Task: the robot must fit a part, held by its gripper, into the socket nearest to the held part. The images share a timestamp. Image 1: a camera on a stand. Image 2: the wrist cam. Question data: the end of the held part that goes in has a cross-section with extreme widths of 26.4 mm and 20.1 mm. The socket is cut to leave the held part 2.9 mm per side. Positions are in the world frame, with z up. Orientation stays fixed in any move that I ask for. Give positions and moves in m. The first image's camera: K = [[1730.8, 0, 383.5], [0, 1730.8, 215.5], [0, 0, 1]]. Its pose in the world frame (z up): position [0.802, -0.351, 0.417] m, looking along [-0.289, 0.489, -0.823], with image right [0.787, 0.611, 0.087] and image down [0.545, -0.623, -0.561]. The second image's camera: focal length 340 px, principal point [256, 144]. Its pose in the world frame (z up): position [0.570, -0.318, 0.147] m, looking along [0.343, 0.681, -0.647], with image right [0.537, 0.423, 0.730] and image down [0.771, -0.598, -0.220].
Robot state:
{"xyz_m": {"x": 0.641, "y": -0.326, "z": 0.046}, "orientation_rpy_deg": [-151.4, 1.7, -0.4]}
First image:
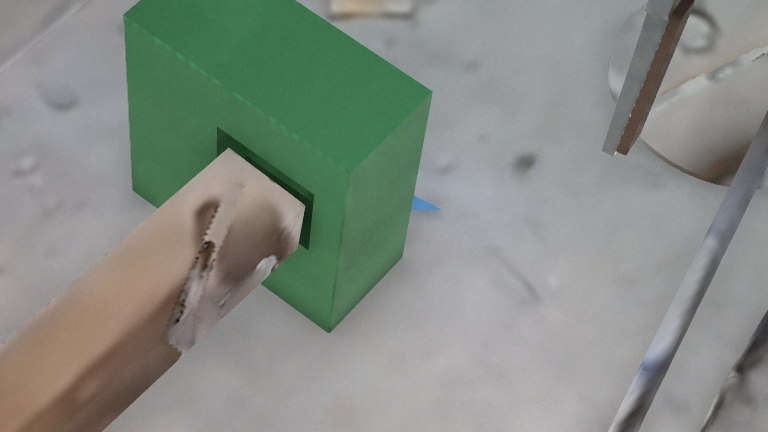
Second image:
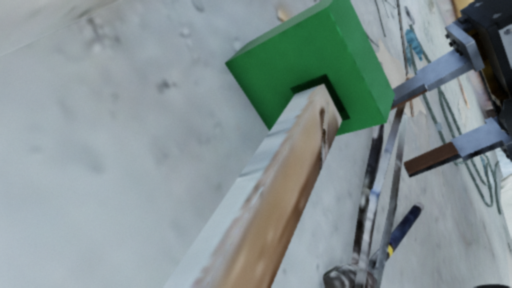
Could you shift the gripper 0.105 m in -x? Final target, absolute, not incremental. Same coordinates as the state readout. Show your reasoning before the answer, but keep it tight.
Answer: Now at {"x": 0.641, "y": -0.326, "z": 0.046}
Move by {"x": -0.105, "y": 0.000, "z": 0.000}
x: 0.641 - 0.105 = 0.536
y: -0.326 + 0.000 = -0.326
z: 0.046 + 0.000 = 0.046
Answer: {"x": 0.536, "y": -0.326, "z": 0.046}
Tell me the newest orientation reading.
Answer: [-151.4, 1.7, -0.4]
